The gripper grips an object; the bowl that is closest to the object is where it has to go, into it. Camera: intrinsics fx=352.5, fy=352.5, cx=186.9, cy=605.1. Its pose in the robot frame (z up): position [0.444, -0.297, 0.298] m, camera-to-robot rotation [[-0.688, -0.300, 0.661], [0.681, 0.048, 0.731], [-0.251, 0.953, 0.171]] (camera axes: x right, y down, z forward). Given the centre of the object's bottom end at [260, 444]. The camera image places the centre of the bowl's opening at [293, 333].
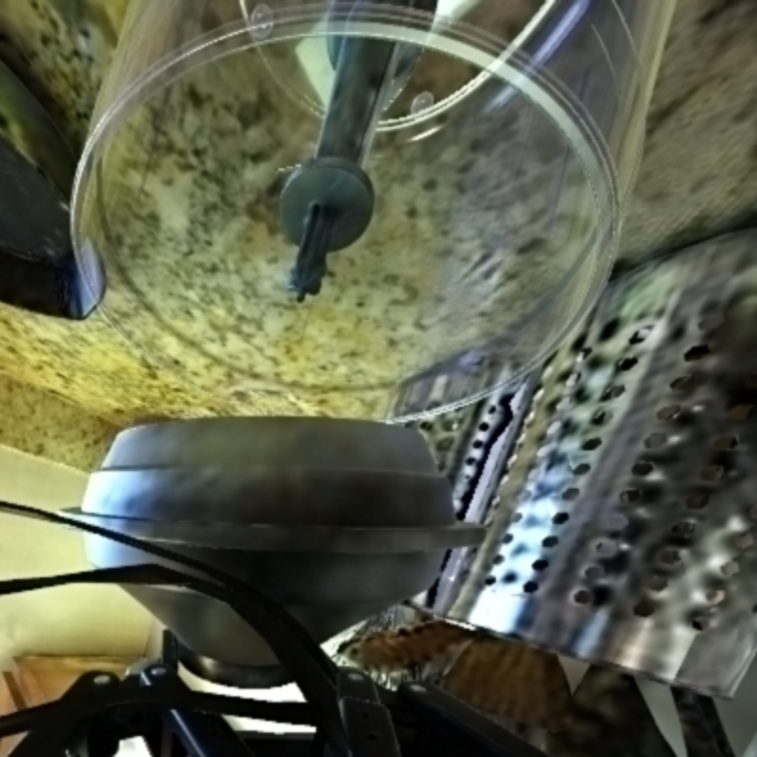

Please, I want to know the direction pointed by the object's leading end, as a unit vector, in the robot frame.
[0.06, -0.25, -0.97]
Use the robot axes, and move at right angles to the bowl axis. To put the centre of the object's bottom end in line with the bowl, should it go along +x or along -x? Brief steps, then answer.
Move right ≈ 0.9 mm, along [-0.79, 0.61, 0.00]
Move to the far side ≈ -12.3 mm, along [0.61, 0.79, 0.00]
x: 0.9 × -0.79 + -12.3 × 0.61 = -8.2 mm
=> -x
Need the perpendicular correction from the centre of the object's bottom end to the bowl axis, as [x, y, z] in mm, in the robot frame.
[-8.2, -9.2, 0.0]
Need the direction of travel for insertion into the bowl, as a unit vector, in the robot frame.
[0.00, 0.00, -1.00]
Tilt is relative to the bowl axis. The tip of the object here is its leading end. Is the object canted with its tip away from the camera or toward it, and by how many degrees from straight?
Tip toward the camera, 9°
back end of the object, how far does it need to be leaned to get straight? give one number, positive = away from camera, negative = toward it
-9°
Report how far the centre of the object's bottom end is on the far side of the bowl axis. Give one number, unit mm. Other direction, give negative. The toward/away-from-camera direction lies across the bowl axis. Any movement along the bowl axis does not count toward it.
12.3
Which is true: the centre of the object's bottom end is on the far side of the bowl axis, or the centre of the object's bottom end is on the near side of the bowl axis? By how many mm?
12.3 mm to the far side
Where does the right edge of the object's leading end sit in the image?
[414, 445]
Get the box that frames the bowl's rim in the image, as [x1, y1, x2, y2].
[83, 31, 599, 422]
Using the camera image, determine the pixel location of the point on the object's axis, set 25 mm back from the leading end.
[254, 514]
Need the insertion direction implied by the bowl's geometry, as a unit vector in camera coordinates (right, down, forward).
[0.25, -0.95, -0.17]
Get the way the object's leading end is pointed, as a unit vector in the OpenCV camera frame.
[0.03, -0.95, -0.31]
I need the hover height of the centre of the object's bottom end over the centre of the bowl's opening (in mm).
30.4
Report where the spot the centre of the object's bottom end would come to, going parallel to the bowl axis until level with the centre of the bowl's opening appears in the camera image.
[284, 354]
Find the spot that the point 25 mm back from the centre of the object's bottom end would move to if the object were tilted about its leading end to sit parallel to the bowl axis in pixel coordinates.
[241, 512]
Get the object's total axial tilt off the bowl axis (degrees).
15
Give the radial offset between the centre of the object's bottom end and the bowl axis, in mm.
12.3
